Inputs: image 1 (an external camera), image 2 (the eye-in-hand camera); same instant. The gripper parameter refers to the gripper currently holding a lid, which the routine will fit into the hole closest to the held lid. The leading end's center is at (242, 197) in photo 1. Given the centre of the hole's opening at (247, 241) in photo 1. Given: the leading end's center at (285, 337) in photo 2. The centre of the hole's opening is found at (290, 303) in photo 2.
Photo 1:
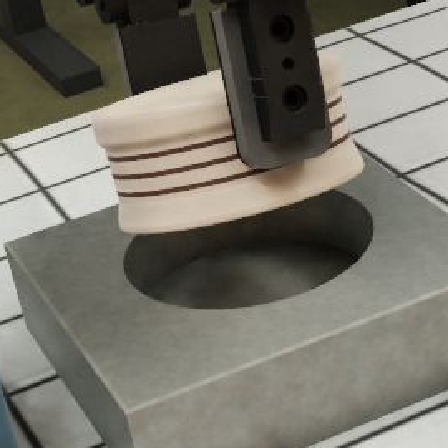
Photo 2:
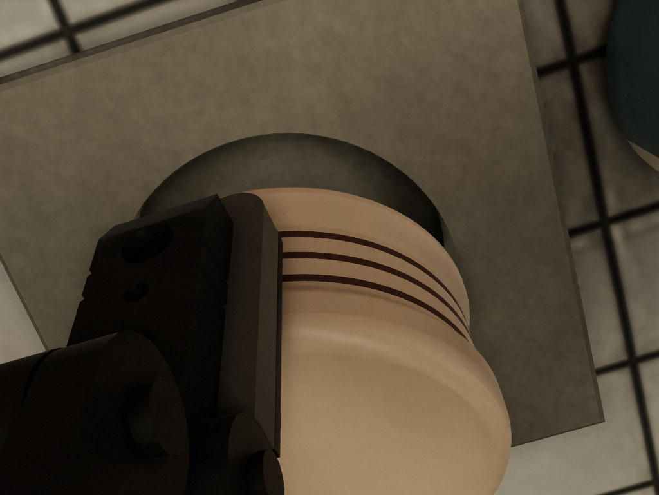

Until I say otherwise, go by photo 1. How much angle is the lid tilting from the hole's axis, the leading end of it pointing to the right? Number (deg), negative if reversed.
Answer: 4.0
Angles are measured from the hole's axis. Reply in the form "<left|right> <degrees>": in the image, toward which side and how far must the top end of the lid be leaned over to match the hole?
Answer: right 4.0
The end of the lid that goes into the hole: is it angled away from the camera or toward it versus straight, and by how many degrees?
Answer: Toward the camera, 17.7°
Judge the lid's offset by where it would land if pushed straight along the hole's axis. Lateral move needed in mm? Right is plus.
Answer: -1 mm
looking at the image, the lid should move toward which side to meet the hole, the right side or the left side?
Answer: the left side
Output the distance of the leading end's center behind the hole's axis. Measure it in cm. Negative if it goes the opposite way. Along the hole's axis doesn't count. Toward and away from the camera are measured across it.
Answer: 0.0
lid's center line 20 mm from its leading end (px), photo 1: (222, 121)
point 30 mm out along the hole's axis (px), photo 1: (228, 138)
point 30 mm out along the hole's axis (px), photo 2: (288, 388)
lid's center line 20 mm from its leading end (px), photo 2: (292, 430)
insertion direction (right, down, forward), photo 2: [-0.04, -0.37, 0.93]
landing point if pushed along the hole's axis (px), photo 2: (286, 304)
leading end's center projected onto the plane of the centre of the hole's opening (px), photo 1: (250, 240)
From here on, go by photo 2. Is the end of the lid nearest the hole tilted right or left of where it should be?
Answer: left
